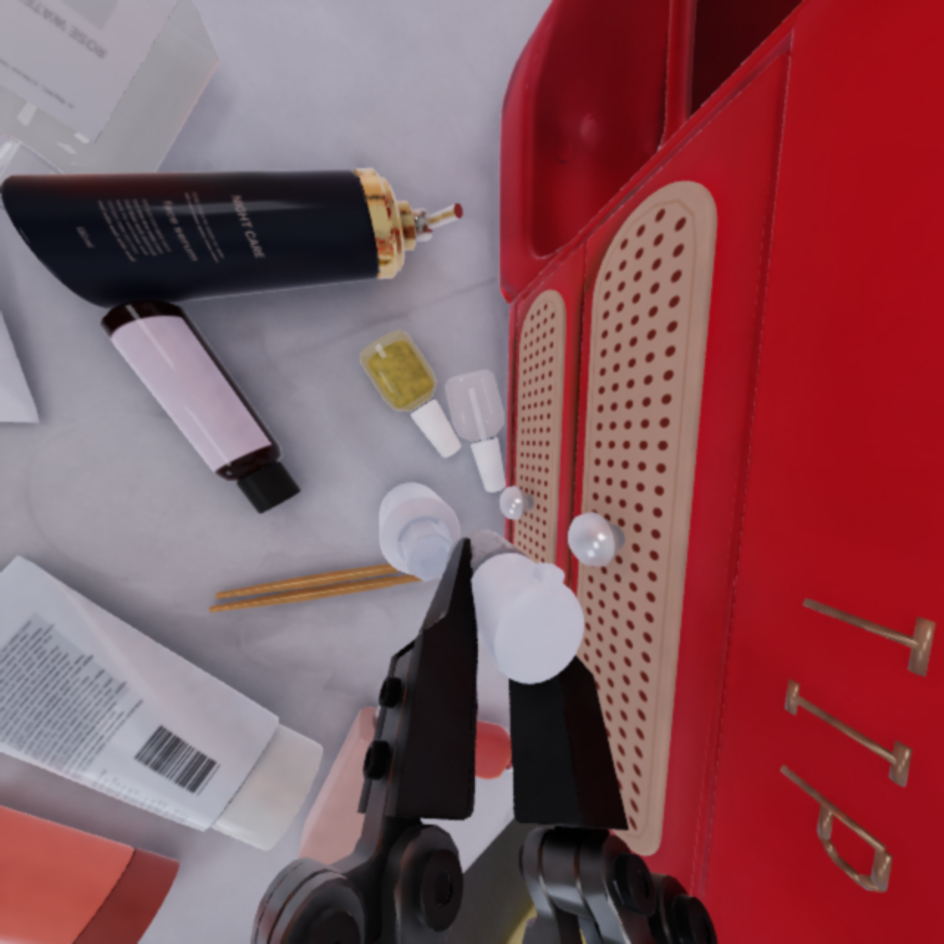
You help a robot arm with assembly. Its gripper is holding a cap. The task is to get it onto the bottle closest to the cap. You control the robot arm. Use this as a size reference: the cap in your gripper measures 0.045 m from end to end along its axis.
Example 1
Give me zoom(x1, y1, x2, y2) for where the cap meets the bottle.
zoom(380, 460, 570, 650)
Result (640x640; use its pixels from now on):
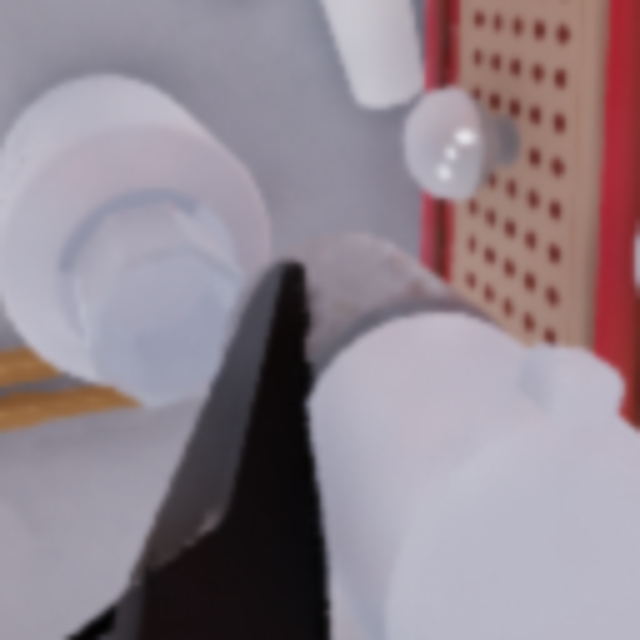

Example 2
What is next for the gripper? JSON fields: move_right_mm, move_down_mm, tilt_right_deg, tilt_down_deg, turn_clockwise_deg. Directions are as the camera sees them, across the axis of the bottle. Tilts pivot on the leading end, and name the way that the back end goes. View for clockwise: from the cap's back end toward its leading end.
{"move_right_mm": -15.2, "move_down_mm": 1.4, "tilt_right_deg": 0, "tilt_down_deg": 1, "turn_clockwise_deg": 0}
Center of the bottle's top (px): (171, 325)
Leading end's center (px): (331, 342)
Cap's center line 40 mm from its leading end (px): (512, 550)
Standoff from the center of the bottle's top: 13.2 mm
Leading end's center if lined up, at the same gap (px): (192, 373)
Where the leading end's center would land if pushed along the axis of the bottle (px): (296, 299)
